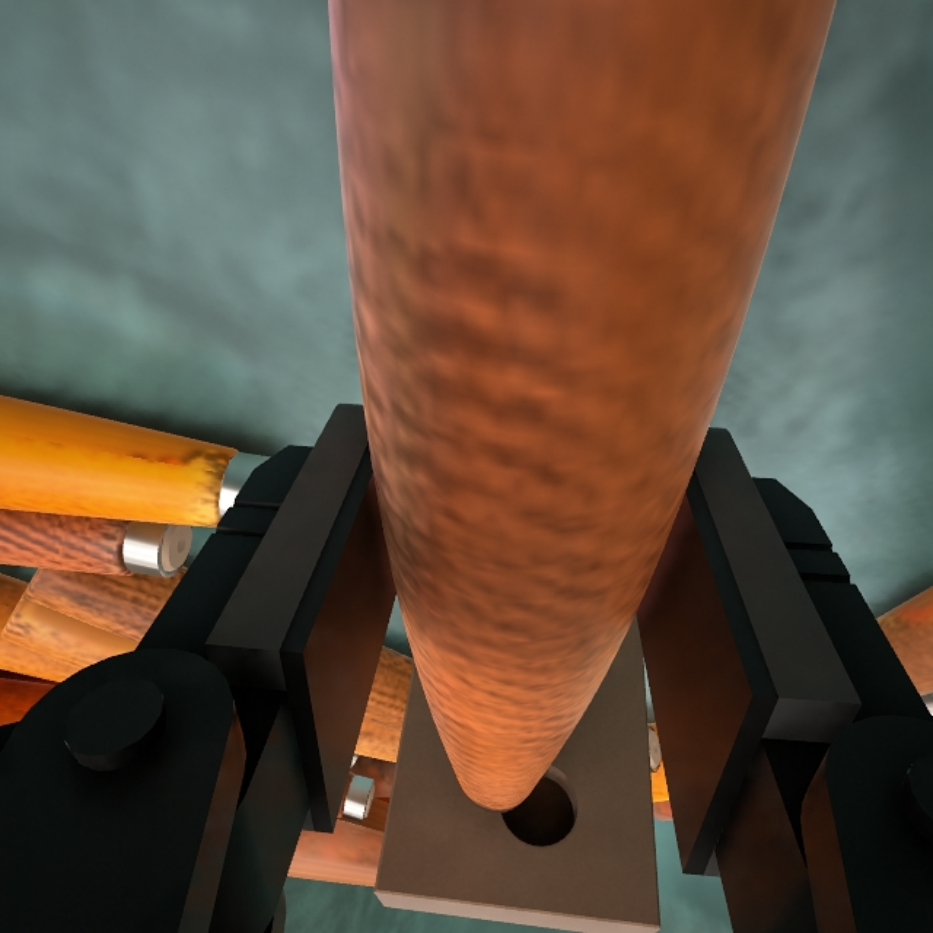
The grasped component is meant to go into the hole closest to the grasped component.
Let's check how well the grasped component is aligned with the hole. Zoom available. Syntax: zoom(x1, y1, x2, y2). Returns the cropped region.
zoom(340, 650, 580, 890)
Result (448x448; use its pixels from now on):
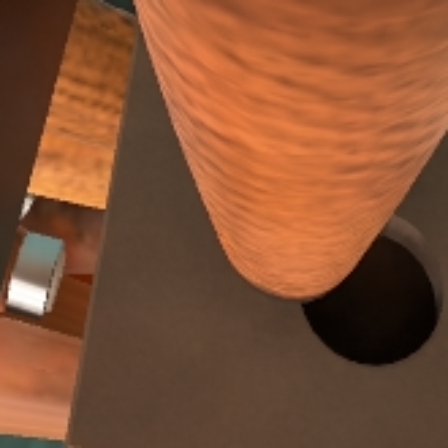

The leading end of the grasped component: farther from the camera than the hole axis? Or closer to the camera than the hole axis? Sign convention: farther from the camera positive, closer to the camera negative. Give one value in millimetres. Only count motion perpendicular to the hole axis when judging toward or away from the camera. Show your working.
Leading end at (291, 234), hole at (370, 284)
Gap along the axis ≈ 3.5 mm
Pushed straight in, it lands at (290, 242)
Its miss has a component of 28.7 px farther from the camera
Scale that way ≈ 7.8 px/mm
Offset = 28.7 / 7.8 = 3.7 mm
So: 3.7

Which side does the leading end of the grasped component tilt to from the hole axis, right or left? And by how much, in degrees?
Left, 2°

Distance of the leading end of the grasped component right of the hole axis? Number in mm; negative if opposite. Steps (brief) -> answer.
Leading end at (291, 234), hole at (370, 284)
Gap along the axis ≈ 3.5 mm
Pushed straight in, it lands at (290, 242)
Its miss has a component of 83.6 px left
Scale that way ≈ 7.39 px/mm
Offset = 83.6 / 7.39 = 11.3 mm
So: -11.3

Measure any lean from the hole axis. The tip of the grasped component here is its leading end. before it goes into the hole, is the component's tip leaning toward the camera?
no

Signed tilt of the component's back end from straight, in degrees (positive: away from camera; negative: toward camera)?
-4°

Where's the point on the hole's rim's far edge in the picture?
(376, 209)

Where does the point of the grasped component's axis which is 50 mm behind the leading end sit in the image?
(302, 123)

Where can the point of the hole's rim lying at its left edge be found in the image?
(298, 272)

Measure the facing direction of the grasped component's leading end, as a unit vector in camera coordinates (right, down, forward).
[0.01, 0.60, 0.80]

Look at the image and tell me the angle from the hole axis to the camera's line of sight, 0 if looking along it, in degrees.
15°

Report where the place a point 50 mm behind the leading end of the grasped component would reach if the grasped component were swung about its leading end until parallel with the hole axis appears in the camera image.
(293, 89)
